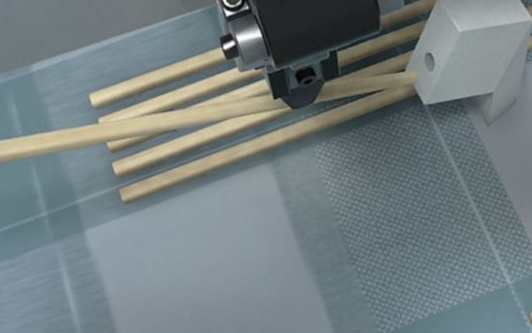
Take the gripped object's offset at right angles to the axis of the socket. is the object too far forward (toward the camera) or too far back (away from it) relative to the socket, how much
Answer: too far forward, 7.7 mm
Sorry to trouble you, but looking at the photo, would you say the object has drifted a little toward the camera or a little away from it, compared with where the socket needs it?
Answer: toward
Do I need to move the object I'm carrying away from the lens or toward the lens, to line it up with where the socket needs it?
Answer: I need to move it away from the lens.
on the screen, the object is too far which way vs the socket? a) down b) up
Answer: a
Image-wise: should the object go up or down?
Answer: Up
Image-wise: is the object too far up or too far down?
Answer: Too far down
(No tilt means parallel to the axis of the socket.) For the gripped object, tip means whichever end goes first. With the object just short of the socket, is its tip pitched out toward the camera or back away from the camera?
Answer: Out toward the camera
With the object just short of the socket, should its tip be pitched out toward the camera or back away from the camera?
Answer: Back away from the camera
